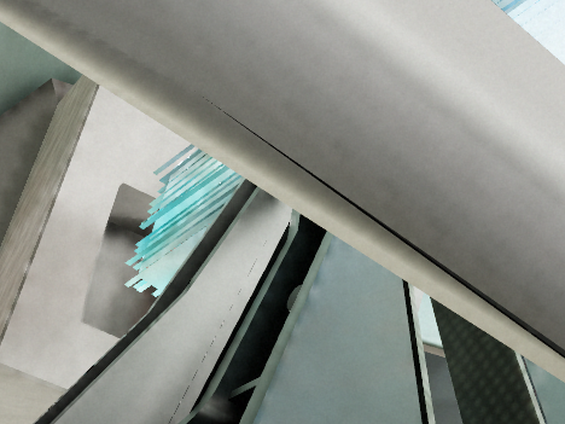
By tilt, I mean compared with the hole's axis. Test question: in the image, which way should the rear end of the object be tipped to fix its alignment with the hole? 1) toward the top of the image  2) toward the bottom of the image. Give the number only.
2
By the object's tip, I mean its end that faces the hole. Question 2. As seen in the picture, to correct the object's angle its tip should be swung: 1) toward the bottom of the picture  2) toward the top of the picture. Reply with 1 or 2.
2
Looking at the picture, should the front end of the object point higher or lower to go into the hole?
higher
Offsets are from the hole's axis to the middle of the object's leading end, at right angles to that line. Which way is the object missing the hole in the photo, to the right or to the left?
It's missing it to the left.
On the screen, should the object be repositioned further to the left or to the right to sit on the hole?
It should be repositioned further to the right.
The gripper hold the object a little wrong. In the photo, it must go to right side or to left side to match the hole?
Right side
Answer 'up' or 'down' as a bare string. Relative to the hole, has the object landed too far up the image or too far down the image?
down
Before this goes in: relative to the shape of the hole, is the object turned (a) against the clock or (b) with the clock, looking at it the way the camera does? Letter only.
b
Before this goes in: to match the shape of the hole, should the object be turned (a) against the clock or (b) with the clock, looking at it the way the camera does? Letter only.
a
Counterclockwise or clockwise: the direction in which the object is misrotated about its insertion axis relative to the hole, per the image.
clockwise
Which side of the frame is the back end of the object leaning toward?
Right
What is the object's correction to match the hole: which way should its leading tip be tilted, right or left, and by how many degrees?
Right, 11 degrees
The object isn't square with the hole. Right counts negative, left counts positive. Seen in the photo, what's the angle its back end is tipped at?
-11°
